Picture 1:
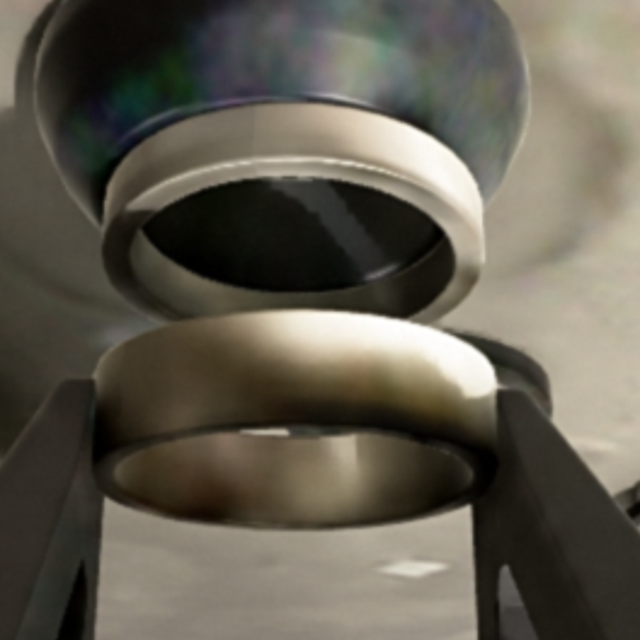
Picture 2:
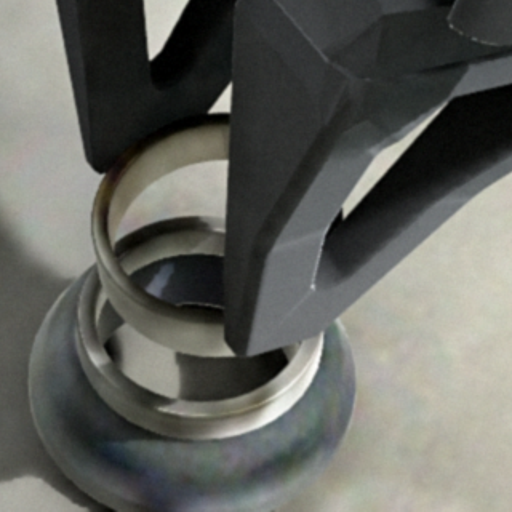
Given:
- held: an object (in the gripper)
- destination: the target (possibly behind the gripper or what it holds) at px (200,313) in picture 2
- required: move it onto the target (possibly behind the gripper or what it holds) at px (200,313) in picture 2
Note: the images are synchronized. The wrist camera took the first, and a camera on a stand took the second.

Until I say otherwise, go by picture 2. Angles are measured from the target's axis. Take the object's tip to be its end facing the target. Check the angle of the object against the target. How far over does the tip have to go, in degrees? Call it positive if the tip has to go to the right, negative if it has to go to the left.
-5.4°

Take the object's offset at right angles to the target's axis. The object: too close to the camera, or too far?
Too far

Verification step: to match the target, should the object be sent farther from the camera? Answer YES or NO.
NO

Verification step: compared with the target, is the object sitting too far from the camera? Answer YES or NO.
YES

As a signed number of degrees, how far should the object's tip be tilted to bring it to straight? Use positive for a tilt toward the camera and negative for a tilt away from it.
+4.7°

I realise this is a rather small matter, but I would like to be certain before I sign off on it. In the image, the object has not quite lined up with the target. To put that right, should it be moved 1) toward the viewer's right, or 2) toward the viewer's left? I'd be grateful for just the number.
2

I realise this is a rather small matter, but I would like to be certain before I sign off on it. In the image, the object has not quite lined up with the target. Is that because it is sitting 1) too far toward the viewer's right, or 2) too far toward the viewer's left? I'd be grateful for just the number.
1

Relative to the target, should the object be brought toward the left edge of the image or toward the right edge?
It should be brought toward the left edge.
